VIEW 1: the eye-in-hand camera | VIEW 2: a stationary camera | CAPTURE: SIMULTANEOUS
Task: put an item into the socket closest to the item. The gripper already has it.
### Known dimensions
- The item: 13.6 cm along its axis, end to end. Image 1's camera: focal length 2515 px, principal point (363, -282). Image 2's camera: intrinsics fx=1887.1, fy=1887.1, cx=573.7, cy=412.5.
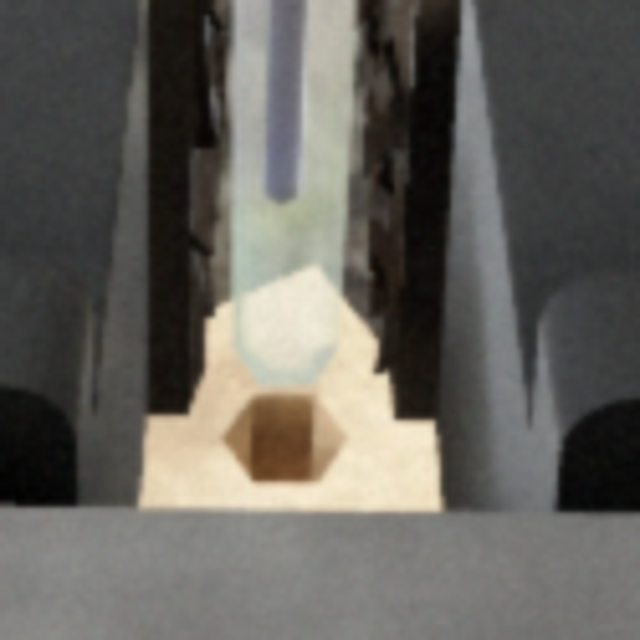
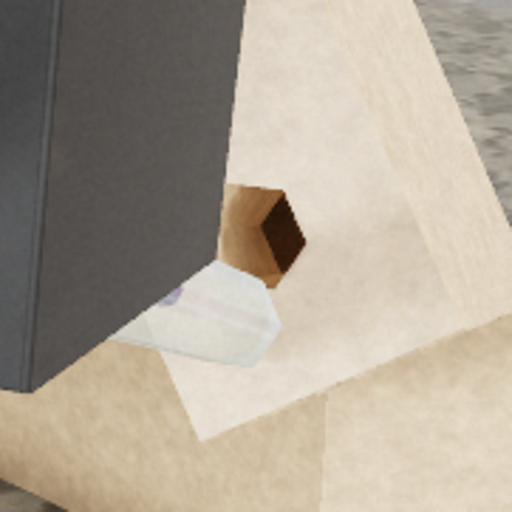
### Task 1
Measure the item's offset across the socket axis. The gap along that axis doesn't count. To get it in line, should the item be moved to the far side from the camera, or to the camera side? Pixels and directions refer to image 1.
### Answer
To the camera side, 6.8 mm.

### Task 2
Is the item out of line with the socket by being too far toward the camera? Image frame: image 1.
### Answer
No

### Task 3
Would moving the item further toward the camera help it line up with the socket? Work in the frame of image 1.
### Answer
Yes

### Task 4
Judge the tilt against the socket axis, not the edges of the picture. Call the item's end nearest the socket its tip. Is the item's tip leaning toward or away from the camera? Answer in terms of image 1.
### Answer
It's leaning away from the camera.
